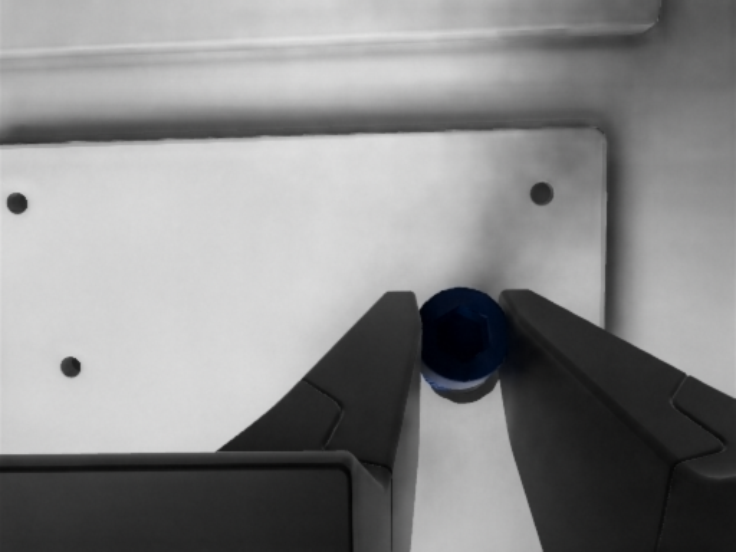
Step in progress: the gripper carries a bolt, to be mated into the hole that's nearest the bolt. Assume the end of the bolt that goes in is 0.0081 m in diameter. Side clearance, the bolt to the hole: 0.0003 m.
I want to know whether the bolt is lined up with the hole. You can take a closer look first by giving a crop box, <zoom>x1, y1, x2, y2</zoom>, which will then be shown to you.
<zoom>340, 320, 570, 550</zoom>
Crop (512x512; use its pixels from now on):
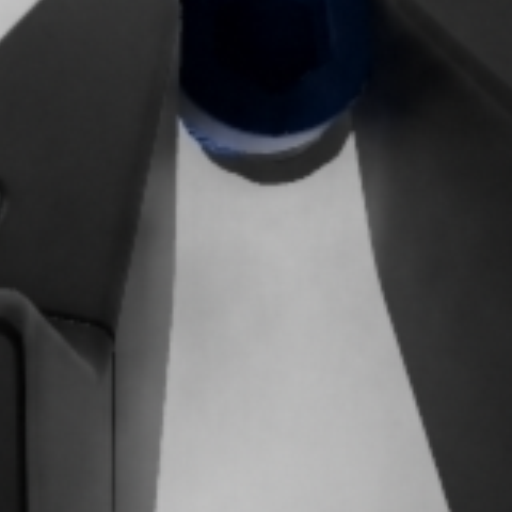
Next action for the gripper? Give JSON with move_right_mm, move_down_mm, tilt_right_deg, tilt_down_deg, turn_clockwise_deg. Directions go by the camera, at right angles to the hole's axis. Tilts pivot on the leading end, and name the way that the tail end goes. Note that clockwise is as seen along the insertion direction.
{"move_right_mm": 3.1, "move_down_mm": 1.4, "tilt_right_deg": -5, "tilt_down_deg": 22, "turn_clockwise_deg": 0}
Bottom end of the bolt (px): [229, 98]
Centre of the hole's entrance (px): [270, 107]
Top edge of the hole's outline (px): [271, 49]
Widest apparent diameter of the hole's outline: 117 px
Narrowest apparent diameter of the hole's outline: 112 px
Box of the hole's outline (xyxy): [211, 50, 328, 163]
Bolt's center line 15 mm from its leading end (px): [248, 65]
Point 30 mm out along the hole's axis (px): [274, 231]
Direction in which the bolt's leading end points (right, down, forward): [0.01, 0.26, 0.97]
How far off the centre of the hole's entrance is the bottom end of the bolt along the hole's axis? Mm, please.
Unclear from nearly end-on: about 0 to 6 mm. A look from the side would settle it.
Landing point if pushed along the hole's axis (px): [229, 88]
